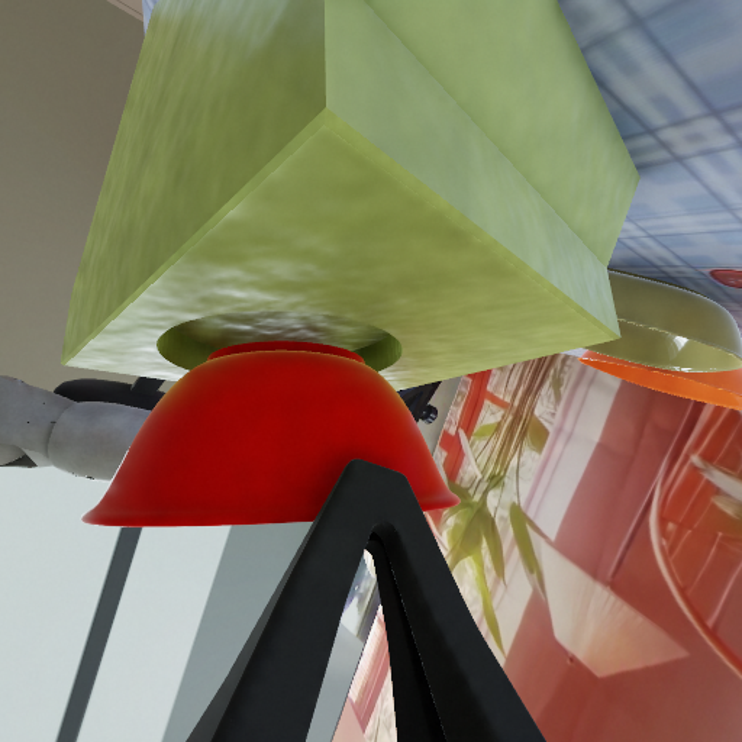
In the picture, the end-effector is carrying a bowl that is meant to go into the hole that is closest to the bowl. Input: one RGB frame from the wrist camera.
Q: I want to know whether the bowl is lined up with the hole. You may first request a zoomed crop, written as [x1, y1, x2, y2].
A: [0, 160, 460, 620]
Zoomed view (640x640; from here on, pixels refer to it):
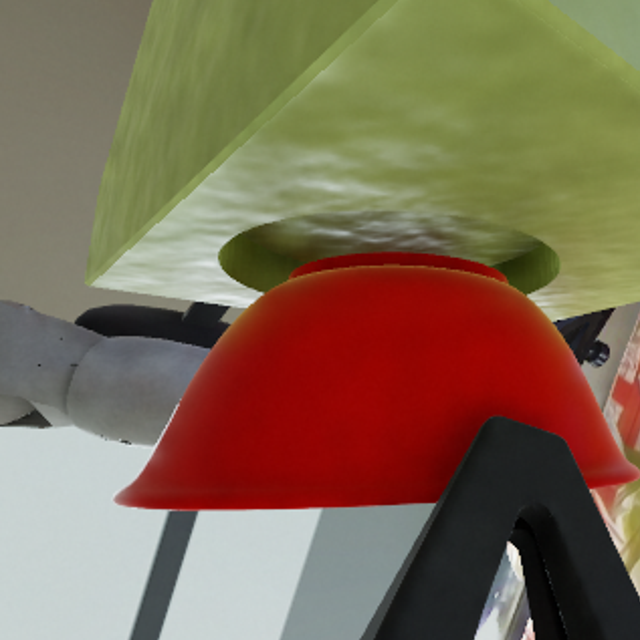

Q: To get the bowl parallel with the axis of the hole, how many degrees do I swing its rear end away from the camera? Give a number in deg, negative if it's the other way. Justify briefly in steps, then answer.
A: If it were straight, the bowl would be seen about 74° from end-on
It's seen about 75° from end-on
Its rear end leans 75 - 74 = 1° away from the camera, so its leading end points towards the camera
So: -1

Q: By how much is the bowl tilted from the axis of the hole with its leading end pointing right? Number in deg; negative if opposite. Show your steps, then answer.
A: Leading end at [402, 286]
30 mm back along its center line: [400, 405]
If it were straight, that would be at [400, 405]
The difference has a component of 0.5 px left
At about 4.21 px/mm, that's 0.5 / 4.21 = 0.1 mm
Its rear end leans asin(0.1 / 30) = 0° that way
So: 0

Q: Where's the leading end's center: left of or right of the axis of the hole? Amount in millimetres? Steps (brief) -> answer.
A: Leading end at [402, 286], hole at [399, 275]
Gap along the axis ≈ 0.9 mm
Pushed straight in, it lands at [402, 282]
Its miss has a component of 3.2 px right
Scale that way ≈ 4.08 px/mm
Offset = 3.2 / 4.08 = 0.8 mm
So: Right, 0.8 mm

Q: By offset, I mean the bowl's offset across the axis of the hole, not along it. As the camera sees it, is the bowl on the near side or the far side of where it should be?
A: the far side

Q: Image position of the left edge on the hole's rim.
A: [224, 272]

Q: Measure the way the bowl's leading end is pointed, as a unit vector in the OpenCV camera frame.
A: [-0.03, -0.97, 0.25]
